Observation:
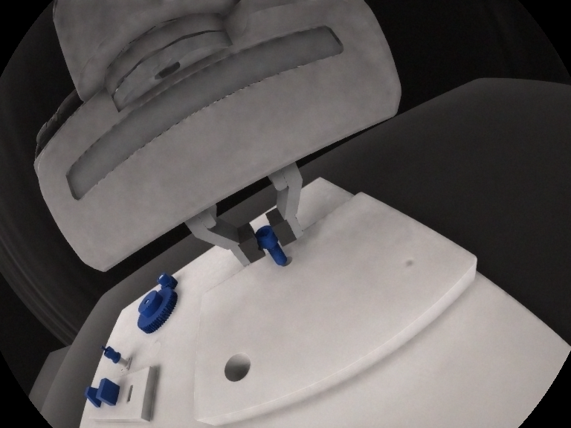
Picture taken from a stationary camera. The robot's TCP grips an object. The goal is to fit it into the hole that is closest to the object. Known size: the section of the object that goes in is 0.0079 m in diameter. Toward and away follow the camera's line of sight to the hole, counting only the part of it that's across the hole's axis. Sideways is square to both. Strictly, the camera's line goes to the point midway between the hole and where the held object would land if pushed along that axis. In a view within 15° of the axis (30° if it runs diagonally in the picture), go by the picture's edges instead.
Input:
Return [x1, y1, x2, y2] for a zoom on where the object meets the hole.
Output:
[230, 210, 330, 310]
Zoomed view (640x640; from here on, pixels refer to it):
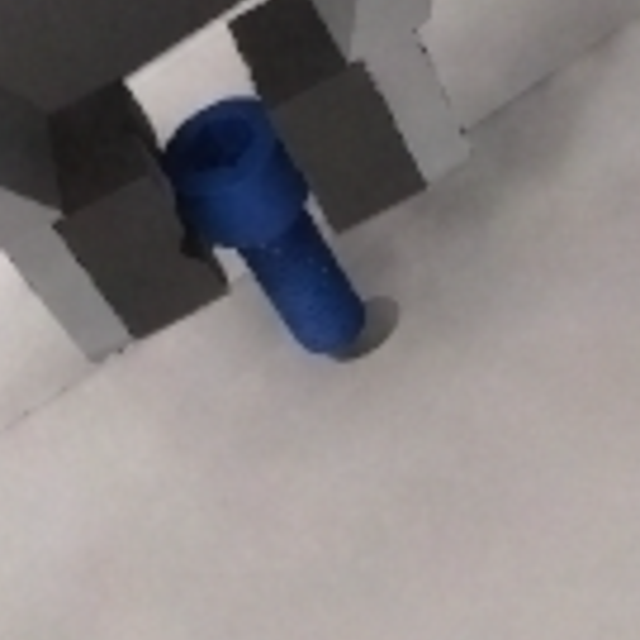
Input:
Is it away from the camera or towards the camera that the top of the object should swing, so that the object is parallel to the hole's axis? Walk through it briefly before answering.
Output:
If it were straight, the object would be seen about 57° from end-on
It's seen about 44° from end-on
Its top leans 57 - 44 = 13° towards the camera, so its bottom points away from the camera
=> Away
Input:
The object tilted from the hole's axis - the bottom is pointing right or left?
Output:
Left
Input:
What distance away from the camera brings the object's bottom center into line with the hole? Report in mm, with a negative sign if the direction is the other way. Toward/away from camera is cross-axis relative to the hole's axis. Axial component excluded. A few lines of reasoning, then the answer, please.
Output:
Bottom at (330, 323), hole at (361, 327)
Gap along the axis ≈ 1.4 mm
Pushed straight in, it lands at (337, 332)
Its miss has a component of 11.1 px away from the camera
Scale that way ≈ 5.37 px/mm
Offset = 11.1 / 5.37 = 2.1 mm
=> -2.1
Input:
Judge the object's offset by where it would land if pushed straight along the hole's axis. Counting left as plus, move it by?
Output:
-2.3 mm
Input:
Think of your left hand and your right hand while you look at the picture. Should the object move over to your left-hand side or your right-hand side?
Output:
It should move over to the right-hand side.
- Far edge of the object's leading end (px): (314, 301)
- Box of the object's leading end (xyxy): [295, 293, 366, 355]
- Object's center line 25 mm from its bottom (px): (231, 163)
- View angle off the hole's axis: 56°
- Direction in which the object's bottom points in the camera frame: [0.35, 0.72, 0.59]
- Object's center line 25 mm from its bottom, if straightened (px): (196, 148)
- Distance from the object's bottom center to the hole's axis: 3.1 mm
